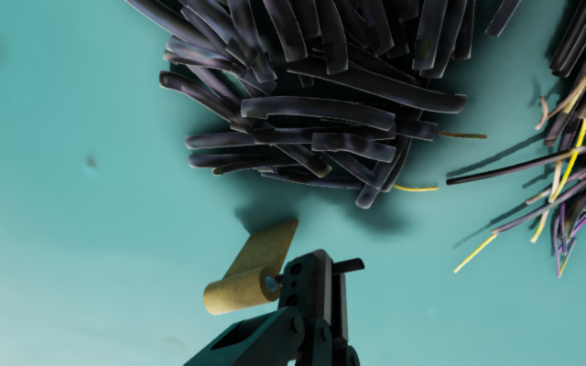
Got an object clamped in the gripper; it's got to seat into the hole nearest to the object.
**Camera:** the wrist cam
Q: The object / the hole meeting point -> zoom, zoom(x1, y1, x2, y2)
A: zoom(220, 230, 320, 330)
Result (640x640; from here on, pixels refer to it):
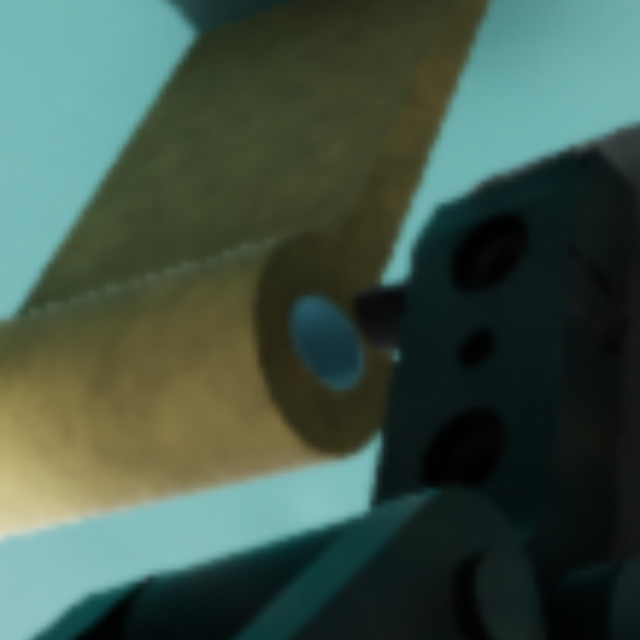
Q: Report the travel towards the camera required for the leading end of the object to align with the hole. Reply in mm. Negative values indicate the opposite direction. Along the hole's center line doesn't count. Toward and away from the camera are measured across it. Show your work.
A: Leading end at (378, 321), hole at (327, 342)
Gap along the axis ≈ 3.6 mm
Pushed straight in, it lands at (344, 330)
Its miss has a component of 19.3 px farther from the camera
Scale that way ≈ 7.41 px/mm
Offset = 19.3 / 7.41 = 2.6 mm
Final answer: +2.6
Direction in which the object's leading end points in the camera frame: [-0.80, 0.31, 0.51]
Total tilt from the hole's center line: 3 deg
